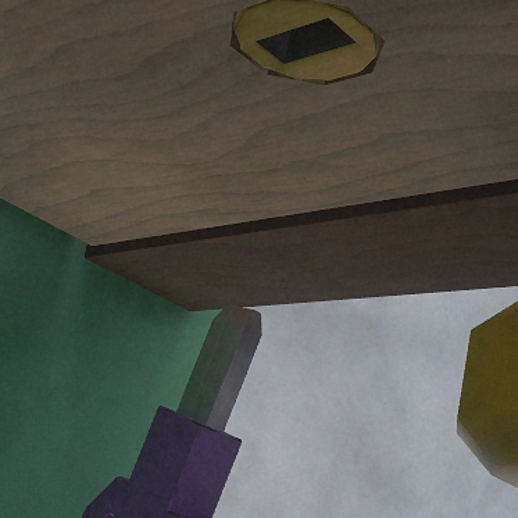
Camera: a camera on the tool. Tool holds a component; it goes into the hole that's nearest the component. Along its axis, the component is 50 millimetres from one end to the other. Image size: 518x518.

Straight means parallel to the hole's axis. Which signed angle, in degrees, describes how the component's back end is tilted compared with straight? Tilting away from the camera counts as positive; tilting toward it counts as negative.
+11.2°
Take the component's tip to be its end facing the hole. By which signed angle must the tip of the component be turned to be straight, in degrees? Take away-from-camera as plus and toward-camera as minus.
+11.2°
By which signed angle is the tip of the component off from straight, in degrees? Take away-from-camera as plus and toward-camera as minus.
-11.2°
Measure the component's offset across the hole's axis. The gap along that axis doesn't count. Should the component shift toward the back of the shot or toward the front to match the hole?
Toward the front
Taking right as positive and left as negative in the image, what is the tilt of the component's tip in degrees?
9.0°
